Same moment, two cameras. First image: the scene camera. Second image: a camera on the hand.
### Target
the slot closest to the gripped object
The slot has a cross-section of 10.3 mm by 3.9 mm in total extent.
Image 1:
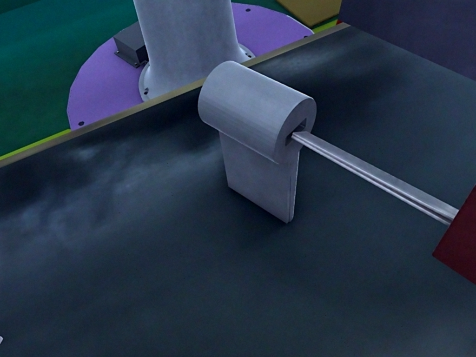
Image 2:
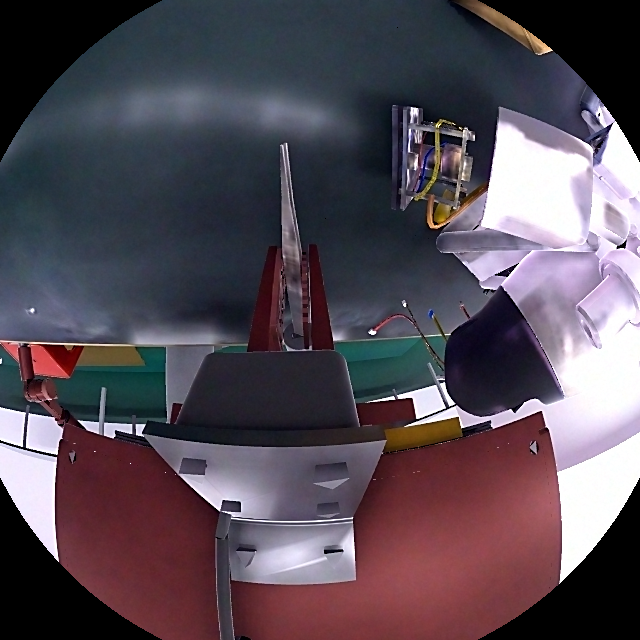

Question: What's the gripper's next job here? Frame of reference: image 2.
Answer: Swing the gripped object's tail end 4° left and 3° away from the camera, pivoting on its leading end. Turn it 34° counterclockwise, as seen from its tail end. Then push it straight in.

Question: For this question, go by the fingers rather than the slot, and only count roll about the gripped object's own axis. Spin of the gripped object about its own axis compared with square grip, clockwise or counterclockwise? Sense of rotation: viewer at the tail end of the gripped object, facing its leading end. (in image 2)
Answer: Clockwise

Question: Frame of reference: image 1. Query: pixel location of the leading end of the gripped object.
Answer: (298, 134)

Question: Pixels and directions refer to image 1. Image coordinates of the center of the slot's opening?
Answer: (296, 131)

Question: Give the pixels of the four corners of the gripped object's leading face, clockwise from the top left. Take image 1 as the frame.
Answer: (292, 132), (306, 131), (304, 136), (290, 138)

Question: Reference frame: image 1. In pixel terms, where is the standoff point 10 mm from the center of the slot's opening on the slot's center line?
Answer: (322, 145)

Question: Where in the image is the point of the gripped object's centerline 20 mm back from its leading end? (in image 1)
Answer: (351, 162)

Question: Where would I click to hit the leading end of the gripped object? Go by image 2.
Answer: (300, 333)

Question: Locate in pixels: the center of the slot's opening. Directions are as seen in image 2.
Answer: (299, 334)

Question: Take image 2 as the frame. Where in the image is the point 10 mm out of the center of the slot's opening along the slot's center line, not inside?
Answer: (297, 327)

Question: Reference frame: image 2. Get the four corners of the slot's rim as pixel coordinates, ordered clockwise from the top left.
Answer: (292, 333), (306, 330), (307, 335), (292, 338)

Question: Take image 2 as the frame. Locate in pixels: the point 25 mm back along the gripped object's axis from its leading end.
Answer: (298, 314)

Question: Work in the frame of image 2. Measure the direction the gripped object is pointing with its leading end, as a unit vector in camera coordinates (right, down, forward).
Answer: [-0.03, 0.51, 0.86]

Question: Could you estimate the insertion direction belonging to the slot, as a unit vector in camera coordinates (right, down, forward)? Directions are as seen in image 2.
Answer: [0.05, 0.54, 0.84]

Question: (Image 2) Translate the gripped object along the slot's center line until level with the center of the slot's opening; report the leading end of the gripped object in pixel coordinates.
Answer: (300, 334)

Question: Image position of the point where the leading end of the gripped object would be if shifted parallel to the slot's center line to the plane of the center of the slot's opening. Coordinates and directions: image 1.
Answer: (295, 132)

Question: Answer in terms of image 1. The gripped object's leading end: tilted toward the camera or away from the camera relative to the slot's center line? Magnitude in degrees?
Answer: 5° away

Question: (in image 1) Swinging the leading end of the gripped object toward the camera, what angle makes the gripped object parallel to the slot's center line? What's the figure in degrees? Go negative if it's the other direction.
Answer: 5
